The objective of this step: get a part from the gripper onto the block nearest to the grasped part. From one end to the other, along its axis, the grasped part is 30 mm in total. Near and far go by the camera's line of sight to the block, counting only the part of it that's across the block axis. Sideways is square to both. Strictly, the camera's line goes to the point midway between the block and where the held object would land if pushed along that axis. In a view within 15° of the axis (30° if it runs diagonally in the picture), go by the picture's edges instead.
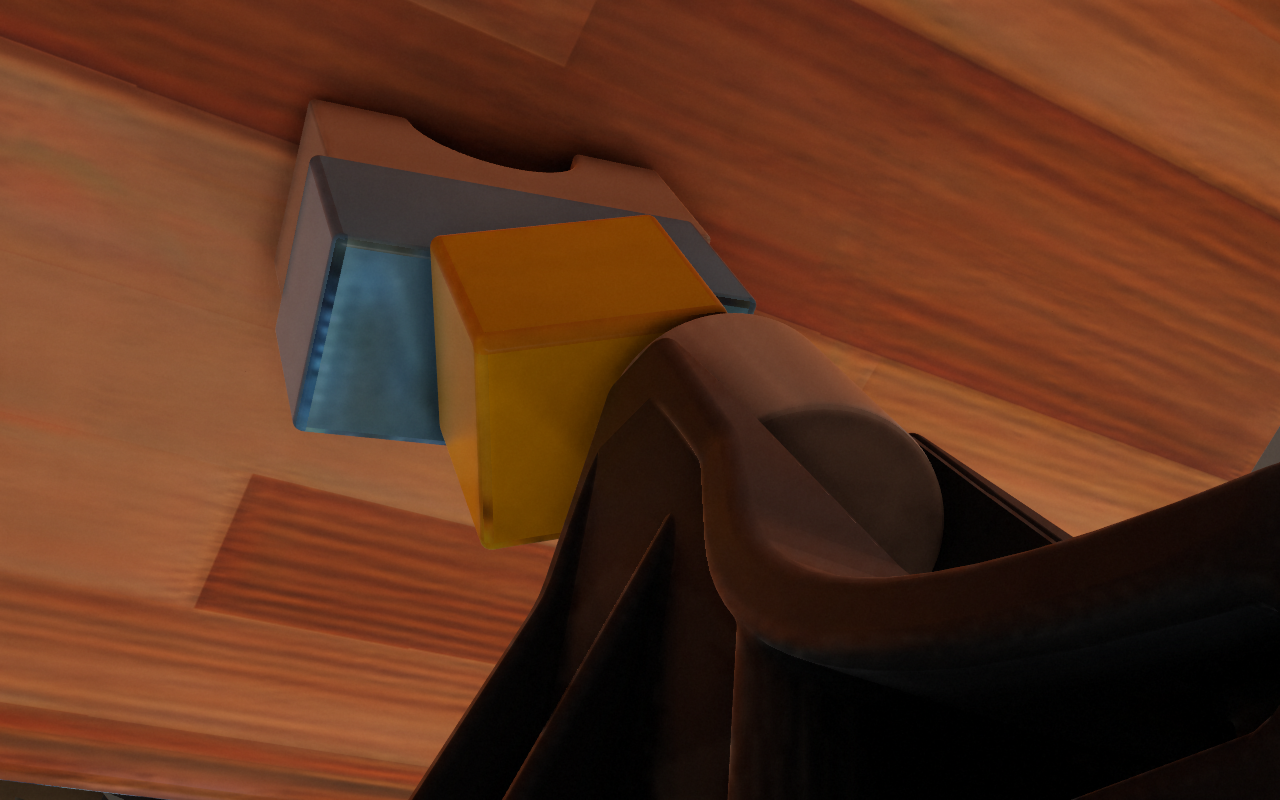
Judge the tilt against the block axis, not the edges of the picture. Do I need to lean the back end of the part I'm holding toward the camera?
No.

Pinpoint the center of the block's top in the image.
(605, 436)

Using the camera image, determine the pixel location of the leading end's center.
(721, 430)

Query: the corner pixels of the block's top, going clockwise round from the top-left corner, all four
(474, 342), (732, 310), (718, 518), (482, 557)

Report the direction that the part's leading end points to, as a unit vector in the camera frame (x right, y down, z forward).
[-0.22, -0.35, 0.91]

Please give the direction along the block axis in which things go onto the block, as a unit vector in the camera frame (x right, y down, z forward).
[-0.30, -0.50, 0.81]

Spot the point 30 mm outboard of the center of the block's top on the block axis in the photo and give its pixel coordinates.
(689, 594)

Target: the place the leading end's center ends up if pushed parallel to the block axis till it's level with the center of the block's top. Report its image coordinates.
(709, 411)
